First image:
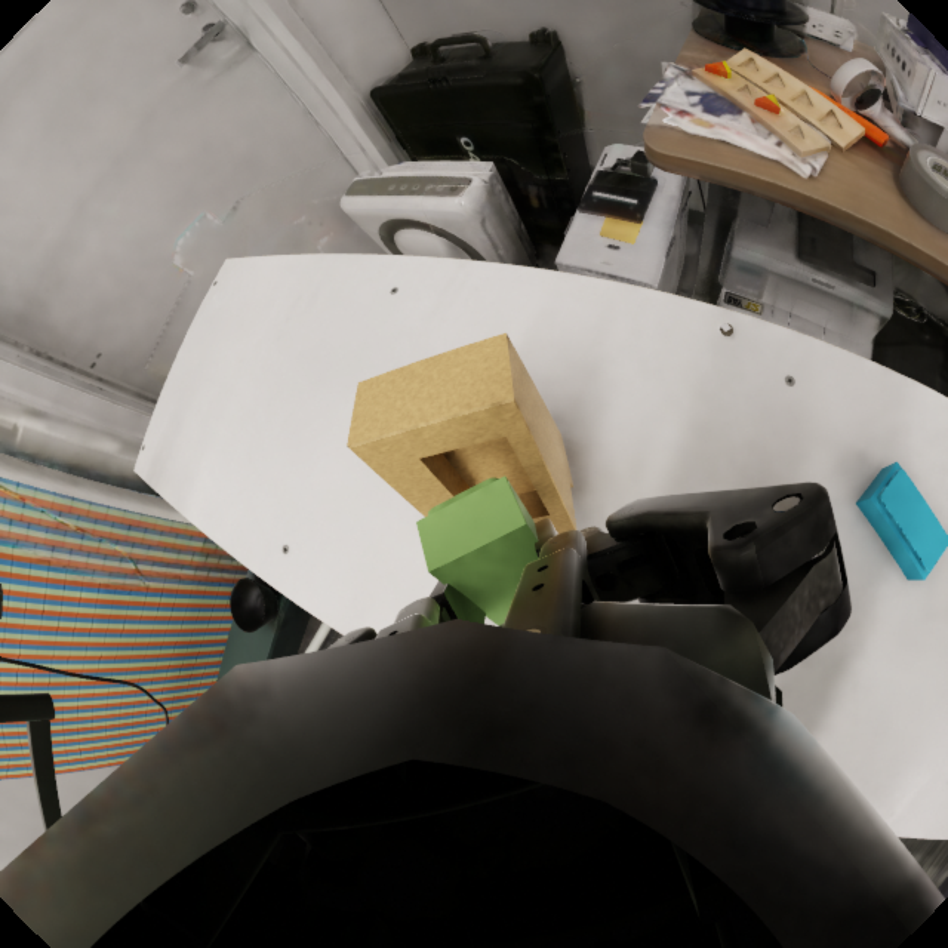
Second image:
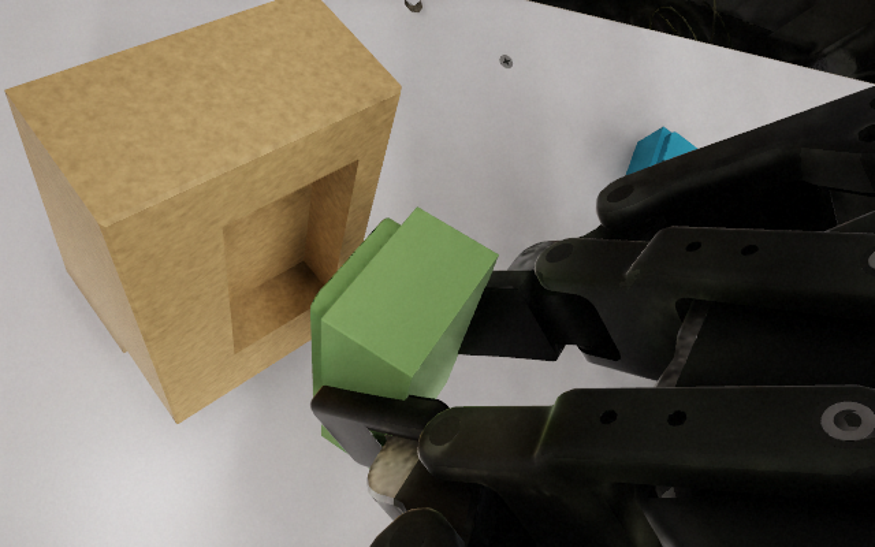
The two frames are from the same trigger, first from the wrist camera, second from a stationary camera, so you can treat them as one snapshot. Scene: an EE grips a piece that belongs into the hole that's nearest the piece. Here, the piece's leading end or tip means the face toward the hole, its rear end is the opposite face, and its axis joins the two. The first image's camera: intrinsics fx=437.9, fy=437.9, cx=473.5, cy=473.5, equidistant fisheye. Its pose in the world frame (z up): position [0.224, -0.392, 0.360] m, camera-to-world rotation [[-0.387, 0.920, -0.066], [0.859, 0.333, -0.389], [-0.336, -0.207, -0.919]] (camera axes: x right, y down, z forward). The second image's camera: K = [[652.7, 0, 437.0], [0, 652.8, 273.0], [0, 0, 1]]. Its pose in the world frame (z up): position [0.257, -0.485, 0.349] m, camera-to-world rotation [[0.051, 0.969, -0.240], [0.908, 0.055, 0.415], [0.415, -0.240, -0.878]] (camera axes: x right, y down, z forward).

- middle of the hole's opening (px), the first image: x=492, y=490
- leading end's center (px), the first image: x=493, y=533
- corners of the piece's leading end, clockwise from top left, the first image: x=424, y=511, x=496, y=473, x=546, y=550, x=490, y=577
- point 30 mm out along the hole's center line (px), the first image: x=496, y=560
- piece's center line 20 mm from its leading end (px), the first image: x=509, y=578
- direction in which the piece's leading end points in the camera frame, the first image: [-0.27, -0.69, 0.67]
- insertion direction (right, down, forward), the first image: [-0.03, -0.85, 0.53]
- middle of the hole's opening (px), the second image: x=289, y=268
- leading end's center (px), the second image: x=346, y=324
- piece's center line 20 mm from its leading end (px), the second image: x=419, y=370
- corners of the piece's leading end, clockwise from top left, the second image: x=389, y=210, x=371, y=338, x=312, y=414, x=308, y=301
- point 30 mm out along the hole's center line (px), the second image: x=363, y=363
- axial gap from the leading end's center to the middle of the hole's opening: 21 mm
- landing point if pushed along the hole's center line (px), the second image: x=293, y=256
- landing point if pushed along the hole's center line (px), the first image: x=490, y=484
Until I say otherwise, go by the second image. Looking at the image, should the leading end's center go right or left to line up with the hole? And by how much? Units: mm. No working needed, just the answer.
left, 2 mm
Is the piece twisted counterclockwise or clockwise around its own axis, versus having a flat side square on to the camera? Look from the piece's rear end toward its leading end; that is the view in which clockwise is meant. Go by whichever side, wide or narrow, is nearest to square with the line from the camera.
clockwise
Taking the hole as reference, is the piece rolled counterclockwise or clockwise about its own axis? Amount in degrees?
counterclockwise, 1°
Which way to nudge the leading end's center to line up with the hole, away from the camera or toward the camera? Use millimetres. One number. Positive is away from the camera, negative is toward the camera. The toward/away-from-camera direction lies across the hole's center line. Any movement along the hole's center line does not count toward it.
5
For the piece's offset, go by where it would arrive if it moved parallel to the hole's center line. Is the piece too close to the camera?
Yes.
